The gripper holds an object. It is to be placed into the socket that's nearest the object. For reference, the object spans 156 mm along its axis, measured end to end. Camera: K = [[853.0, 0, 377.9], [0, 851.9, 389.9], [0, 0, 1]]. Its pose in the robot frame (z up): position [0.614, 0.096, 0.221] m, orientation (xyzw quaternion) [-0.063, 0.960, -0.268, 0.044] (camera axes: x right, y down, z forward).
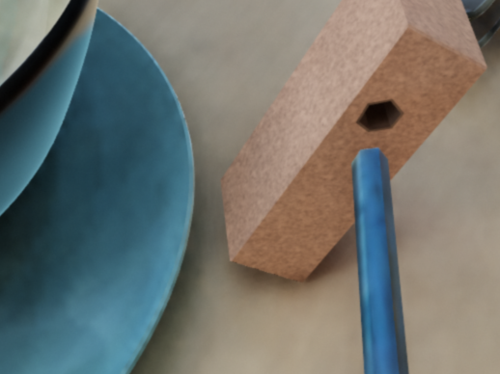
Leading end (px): x=369, y=158
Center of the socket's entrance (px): x=380, y=115
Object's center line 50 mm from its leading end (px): x=384, y=348
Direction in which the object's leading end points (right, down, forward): [-0.06, -0.83, 0.56]
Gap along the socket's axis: 21 mm
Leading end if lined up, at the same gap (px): x=397, y=179
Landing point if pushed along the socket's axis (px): x=353, y=93

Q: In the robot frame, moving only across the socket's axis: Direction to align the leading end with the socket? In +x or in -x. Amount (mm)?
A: -x, 5 mm

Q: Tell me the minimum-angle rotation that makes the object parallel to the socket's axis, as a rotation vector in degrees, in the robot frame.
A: [-2, -1, 7]

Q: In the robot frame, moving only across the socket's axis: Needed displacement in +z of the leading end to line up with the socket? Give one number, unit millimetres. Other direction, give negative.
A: -7

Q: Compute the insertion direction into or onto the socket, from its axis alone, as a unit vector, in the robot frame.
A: [0.32, -0.95, 0.00]

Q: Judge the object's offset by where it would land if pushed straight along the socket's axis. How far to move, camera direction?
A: 8 mm away from the camera.

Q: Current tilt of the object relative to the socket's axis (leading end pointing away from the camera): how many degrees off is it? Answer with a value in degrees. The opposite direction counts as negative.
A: 3.6

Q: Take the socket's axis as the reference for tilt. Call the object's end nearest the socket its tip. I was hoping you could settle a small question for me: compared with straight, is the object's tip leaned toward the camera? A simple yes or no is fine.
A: No
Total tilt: 7.3°
